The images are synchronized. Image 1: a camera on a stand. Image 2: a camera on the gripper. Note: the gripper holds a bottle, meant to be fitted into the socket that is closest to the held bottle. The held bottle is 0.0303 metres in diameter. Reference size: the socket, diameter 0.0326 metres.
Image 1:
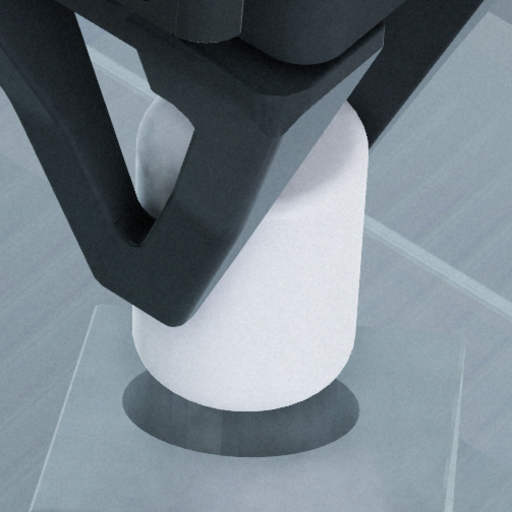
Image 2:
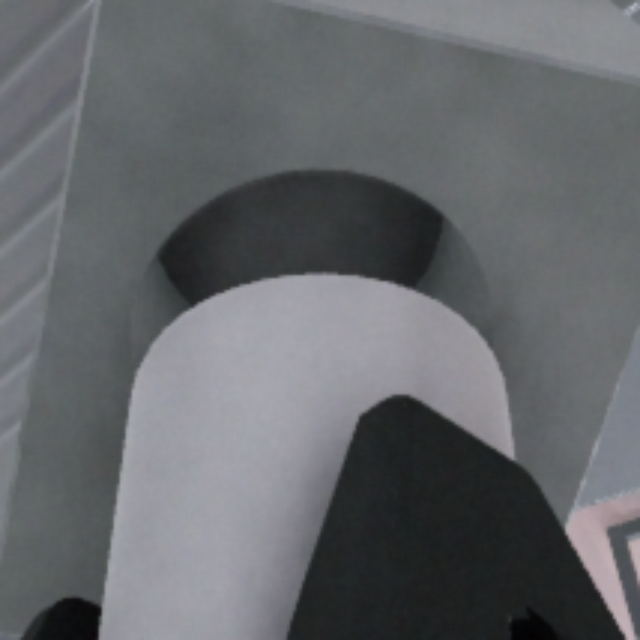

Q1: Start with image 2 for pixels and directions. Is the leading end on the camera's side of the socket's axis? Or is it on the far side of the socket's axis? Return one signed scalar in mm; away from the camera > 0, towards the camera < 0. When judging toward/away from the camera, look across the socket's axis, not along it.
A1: -0.2

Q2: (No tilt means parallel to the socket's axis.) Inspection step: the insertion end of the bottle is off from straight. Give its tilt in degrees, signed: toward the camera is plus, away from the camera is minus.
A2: 19°

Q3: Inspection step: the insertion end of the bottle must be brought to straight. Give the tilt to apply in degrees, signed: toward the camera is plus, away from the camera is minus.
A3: -19°
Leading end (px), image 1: (243, 337)
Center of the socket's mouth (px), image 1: (241, 404)
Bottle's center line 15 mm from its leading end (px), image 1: (247, 259)
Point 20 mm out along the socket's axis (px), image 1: (248, 271)
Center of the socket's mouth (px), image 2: (315, 340)
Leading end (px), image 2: (320, 394)
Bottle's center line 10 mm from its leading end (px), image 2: (320, 494)
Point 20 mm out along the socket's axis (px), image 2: (331, 462)
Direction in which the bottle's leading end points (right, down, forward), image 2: [-0.04, -0.68, 0.73]
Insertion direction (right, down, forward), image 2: [-0.12, -0.39, 0.91]
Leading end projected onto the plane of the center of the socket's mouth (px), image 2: (313, 338)
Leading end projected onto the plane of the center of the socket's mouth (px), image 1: (239, 403)

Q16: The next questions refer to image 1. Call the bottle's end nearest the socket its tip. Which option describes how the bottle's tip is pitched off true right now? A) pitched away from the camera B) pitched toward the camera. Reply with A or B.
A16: A

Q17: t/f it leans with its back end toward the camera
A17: true
